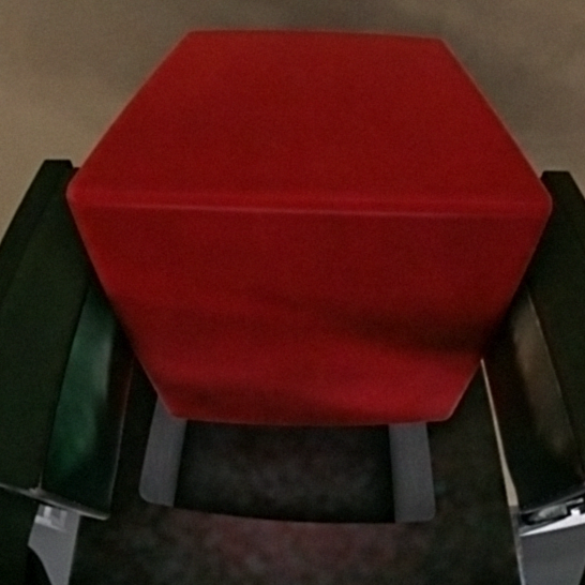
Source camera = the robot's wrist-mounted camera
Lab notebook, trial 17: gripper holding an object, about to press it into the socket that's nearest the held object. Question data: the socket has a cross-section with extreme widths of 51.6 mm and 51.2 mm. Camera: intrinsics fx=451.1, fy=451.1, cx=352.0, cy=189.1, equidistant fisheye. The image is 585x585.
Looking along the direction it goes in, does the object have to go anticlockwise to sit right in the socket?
No
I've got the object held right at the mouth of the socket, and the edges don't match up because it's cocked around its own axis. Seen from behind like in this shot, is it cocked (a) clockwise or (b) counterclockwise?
b
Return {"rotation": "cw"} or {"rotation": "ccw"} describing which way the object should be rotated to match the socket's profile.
{"rotation": "cw"}
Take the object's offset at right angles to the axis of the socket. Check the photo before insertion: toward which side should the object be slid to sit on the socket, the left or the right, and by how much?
The left, 1.3 mm
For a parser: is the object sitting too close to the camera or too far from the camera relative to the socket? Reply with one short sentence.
It is too far from the camera.
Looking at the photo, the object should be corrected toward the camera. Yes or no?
Yes
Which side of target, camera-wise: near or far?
Far.
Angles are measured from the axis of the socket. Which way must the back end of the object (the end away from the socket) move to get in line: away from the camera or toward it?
Toward it
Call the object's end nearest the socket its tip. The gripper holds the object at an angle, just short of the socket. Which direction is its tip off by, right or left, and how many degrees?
Right, 5 degrees
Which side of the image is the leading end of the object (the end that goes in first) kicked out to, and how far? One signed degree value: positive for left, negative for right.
-5°
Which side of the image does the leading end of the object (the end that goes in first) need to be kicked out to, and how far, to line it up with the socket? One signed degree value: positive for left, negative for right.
5°
